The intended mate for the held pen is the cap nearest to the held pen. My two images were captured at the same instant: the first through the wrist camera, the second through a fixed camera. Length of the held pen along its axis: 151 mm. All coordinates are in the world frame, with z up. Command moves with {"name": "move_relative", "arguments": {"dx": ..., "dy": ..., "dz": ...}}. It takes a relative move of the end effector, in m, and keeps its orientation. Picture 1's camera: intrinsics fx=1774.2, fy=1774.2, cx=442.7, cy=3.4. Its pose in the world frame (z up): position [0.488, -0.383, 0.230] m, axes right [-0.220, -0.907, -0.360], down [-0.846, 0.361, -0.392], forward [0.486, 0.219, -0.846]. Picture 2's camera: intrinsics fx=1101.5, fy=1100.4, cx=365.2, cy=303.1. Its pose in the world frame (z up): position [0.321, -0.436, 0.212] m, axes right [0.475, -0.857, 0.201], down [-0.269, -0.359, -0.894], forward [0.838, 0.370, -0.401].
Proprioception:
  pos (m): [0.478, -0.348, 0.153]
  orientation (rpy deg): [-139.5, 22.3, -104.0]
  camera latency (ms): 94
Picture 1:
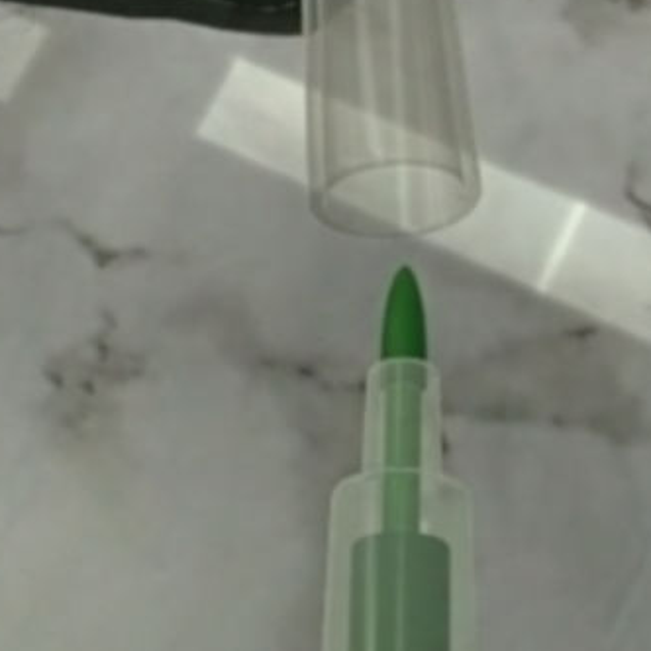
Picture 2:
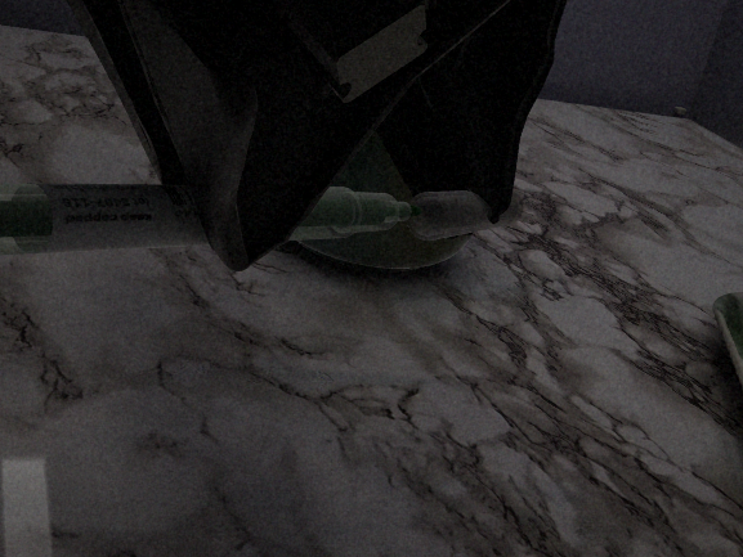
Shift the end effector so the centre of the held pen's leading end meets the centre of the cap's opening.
{"name": "move_relative", "arguments": {"dx": 0.005, "dy": 0.001, "dz": -0.003}}
